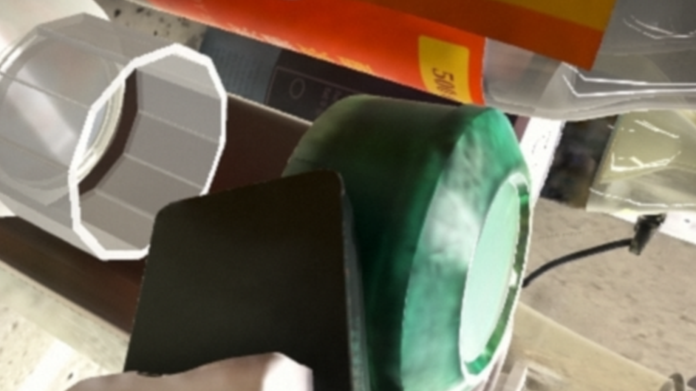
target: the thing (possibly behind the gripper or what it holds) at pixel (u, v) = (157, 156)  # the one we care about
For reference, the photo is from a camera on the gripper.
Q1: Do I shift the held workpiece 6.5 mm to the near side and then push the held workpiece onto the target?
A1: No. Tilt the held workpiece's rear end 8 degrees toward the bottom of the picture and 7 degrees to the far side, pivoting on its leading end. Then make that move, and slide it straight on.
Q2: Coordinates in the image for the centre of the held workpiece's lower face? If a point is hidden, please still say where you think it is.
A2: [338, 233]
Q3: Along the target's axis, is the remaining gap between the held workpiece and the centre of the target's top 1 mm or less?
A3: no
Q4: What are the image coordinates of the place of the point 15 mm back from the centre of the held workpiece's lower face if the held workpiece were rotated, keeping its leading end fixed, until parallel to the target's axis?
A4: [437, 275]
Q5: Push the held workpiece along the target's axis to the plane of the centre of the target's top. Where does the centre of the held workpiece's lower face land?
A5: [180, 167]
